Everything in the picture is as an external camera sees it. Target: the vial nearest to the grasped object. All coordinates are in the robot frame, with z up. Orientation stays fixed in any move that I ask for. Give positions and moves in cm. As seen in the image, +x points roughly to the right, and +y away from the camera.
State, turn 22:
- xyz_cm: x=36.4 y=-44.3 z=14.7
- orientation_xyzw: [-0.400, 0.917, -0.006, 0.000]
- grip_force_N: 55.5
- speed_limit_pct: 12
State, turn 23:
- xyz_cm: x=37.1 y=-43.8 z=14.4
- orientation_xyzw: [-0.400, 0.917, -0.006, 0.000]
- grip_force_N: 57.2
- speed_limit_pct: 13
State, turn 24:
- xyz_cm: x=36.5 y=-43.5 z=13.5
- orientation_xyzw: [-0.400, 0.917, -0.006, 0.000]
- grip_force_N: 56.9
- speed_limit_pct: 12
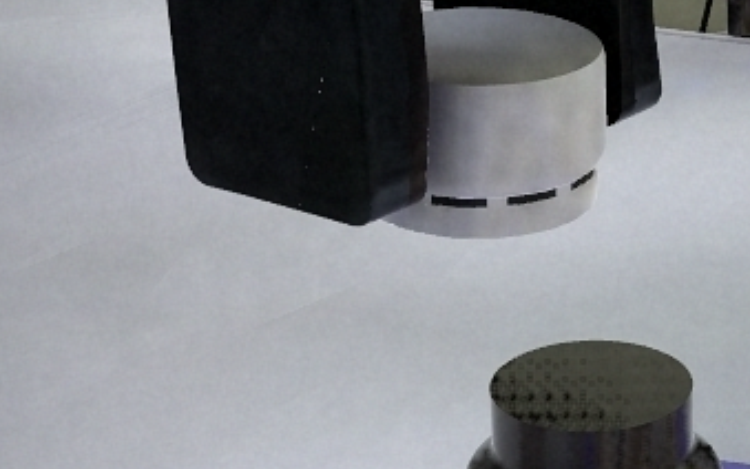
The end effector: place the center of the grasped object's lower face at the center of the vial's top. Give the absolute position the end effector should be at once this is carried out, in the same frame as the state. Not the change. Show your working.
Now at x=36.5 y=-43.5 z=13.5
Move by x=0.9 y=-0.4 z=-1.7
x: 36.5 + 0.9 = 37.4
y: -43.5 - 0.4 = -43.9
z: 13.5 - 1.7 = 11.8
So: x=37.4 y=-43.9 z=11.8
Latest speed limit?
12%
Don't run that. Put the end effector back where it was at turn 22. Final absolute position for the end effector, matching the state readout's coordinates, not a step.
x=36.4 y=-44.3 z=14.7
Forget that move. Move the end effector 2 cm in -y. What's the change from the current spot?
x=0.0 y=-2.0 z=0.0
